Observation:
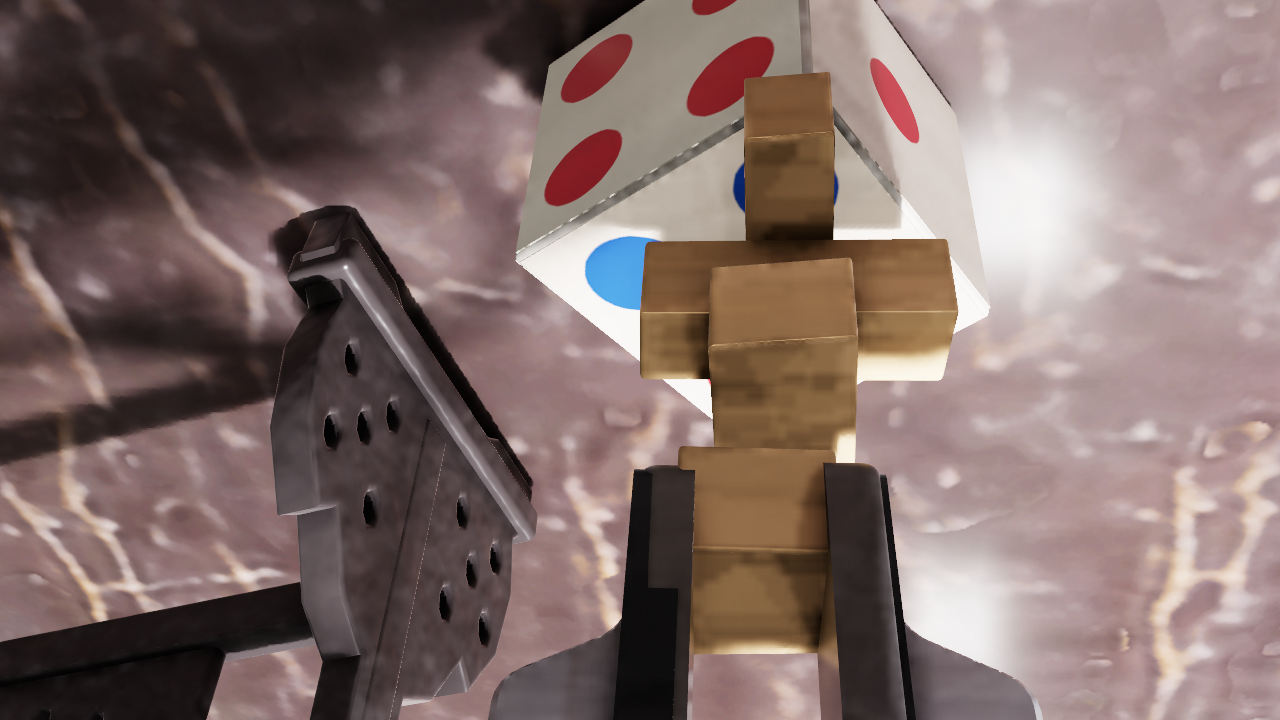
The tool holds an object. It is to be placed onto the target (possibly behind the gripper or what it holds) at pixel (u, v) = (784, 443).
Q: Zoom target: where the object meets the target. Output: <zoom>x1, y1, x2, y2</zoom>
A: <zoom>550, 180, 1040, 670</zoom>
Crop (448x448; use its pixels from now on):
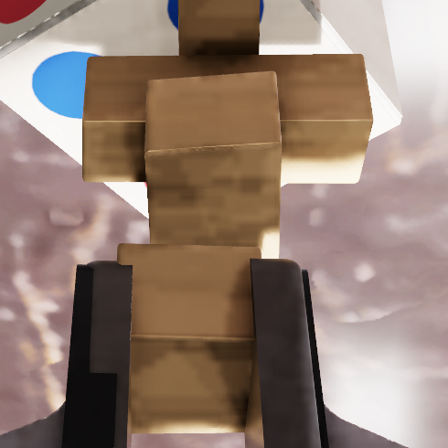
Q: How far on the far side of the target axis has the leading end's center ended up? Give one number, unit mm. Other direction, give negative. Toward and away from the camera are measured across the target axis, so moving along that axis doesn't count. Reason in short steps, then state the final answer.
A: Leading end at [191, 292], target at [213, 241]
Gap along the axis ≈ 13.6 mm
Pushed straight on, it lands at [190, 215]
Its miss has a component of 26.5 px towards the camera
Scale that way ≈ 4.94 px/mm
Offset = 26.5 / 4.94 = 5.4 mm
Final answer: -5.4
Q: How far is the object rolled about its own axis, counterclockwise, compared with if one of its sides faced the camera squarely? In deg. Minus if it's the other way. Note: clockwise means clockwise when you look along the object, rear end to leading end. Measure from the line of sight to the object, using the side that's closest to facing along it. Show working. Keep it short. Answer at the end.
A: Across its leading end, its midline runs from [122, 293] to [260, 290]
Square to the camera, that would run from [122, 293] to [260, 291]
So it's rolled about 1° counterclockwise
Final answer: +1
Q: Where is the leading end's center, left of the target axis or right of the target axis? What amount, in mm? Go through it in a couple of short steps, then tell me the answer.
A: Leading end at [191, 292], target at [213, 241]
Gap along the axis ≈ 13.6 mm
Pushed straight on, it lands at [190, 215]
Its miss has a component of 23.0 px left
Scale that way ≈ 7.32 px/mm
Offset = 23.0 / 7.32 = 3.1 mm
Final answer: left, 3.1 mm
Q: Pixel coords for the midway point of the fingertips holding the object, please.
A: [188, 315]
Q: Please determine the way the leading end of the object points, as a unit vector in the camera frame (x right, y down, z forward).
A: [0.04, -0.71, 0.71]
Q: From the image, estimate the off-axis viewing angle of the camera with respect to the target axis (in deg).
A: 48 deg
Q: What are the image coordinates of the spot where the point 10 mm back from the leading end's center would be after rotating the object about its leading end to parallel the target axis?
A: [191, 355]
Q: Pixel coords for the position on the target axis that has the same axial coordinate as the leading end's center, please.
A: [215, 318]
